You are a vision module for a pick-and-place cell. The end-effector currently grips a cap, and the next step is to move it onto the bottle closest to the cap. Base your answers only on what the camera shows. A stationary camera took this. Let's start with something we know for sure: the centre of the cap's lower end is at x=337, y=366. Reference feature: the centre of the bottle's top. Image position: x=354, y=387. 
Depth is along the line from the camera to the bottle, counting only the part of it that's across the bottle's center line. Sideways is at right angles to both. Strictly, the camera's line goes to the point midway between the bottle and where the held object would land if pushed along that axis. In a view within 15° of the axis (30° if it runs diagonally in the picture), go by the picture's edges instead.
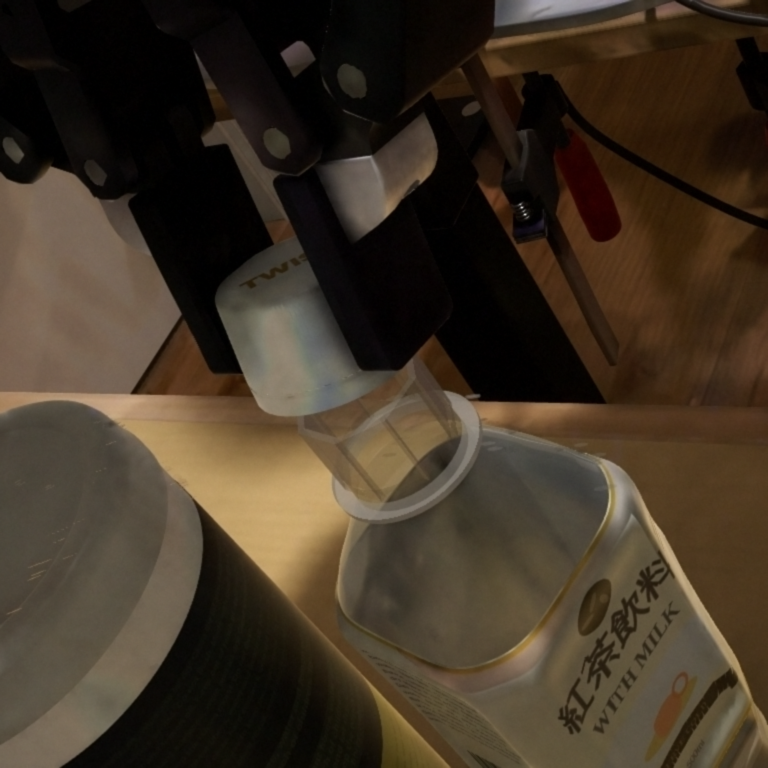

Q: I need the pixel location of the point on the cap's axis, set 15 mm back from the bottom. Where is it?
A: x=305, y=296
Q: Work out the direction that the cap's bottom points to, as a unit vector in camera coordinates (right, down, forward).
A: [0.36, 0.82, 0.44]
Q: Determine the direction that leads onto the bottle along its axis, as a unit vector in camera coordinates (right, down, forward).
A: [0.47, 0.64, 0.61]
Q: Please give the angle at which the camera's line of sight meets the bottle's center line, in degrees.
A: 53
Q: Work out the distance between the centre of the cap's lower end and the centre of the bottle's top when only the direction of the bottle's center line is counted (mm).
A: 6.3
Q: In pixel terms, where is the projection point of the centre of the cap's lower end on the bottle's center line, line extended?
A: x=337, y=365
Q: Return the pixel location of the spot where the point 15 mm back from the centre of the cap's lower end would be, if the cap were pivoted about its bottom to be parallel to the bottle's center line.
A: x=295, y=311
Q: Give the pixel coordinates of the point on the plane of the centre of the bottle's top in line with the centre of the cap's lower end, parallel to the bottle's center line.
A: x=354, y=388
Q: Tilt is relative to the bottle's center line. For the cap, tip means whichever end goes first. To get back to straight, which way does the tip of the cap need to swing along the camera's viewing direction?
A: Away from the camera
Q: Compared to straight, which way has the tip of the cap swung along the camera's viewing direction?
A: Toward the camera
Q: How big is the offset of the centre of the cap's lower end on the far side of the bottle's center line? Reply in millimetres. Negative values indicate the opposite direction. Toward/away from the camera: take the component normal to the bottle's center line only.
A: -0.2
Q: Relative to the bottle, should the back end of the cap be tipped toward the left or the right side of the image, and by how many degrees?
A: Toward the left side, 12 degrees
